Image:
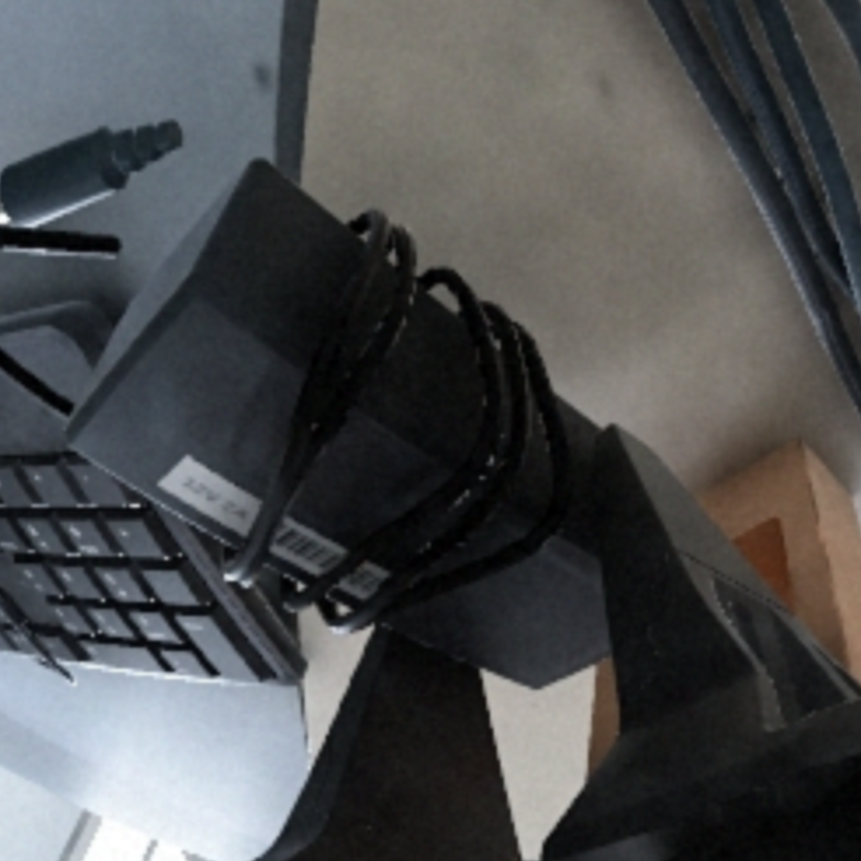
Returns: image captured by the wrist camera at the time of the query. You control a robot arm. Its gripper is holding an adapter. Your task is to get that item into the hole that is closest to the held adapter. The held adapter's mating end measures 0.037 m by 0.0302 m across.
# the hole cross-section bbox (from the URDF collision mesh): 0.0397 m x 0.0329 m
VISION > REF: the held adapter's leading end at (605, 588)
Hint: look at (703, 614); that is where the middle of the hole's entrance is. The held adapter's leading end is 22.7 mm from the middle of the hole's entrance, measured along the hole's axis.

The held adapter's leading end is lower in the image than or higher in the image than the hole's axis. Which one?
lower
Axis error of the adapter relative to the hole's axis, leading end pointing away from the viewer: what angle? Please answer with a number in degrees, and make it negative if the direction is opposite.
12
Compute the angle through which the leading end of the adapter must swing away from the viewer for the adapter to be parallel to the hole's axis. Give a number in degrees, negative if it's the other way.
-12
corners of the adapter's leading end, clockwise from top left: (526, 564), (672, 477), (705, 615), (536, 695)
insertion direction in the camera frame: [0.66, 0.70, 0.28]
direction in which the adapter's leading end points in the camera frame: [0.65, 0.58, 0.49]
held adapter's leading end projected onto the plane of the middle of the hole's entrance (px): (680, 648)
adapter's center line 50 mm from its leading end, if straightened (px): (401, 409)
